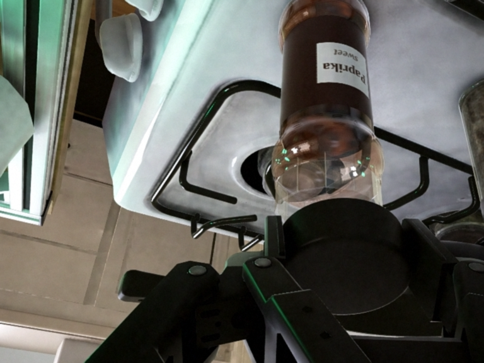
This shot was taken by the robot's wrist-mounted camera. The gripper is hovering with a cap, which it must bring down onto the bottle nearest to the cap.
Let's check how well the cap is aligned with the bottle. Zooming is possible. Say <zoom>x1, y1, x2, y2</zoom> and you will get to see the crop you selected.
<zoom>220, 113, 470, 363</zoom>
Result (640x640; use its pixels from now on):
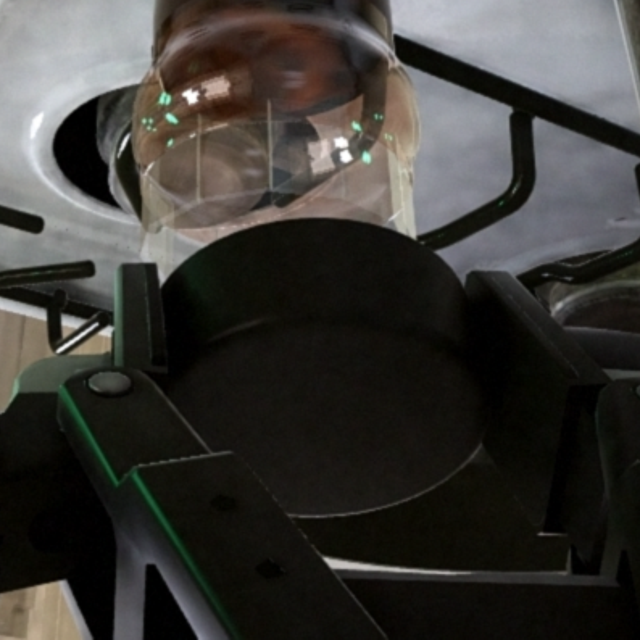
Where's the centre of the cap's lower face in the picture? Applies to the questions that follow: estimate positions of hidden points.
(305, 330)
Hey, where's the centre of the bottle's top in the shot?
(274, 254)
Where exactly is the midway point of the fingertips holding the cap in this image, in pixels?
(302, 316)
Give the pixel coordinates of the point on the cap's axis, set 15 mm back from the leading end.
(314, 407)
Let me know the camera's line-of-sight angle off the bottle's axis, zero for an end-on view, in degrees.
64°
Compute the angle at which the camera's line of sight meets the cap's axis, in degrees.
49°
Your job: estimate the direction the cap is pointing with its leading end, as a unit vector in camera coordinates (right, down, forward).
[0.08, -0.66, 0.75]
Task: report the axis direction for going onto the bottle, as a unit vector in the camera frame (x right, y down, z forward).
[0.08, -0.86, 0.50]
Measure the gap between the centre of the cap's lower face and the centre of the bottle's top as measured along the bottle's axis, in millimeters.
11.3 mm
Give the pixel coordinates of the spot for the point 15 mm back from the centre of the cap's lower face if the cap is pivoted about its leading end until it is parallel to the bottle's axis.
(308, 422)
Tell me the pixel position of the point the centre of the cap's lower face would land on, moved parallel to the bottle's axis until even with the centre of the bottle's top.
(302, 266)
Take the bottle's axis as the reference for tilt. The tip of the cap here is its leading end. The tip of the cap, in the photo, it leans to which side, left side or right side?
left
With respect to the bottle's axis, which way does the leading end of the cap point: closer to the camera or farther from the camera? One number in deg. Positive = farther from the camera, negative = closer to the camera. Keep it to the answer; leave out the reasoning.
+18
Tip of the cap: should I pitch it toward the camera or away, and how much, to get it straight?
Toward, 18°
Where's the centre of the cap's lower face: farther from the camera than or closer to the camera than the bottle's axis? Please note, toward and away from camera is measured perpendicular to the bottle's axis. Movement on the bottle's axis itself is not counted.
farther
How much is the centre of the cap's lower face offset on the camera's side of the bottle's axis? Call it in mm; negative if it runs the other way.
-4.5
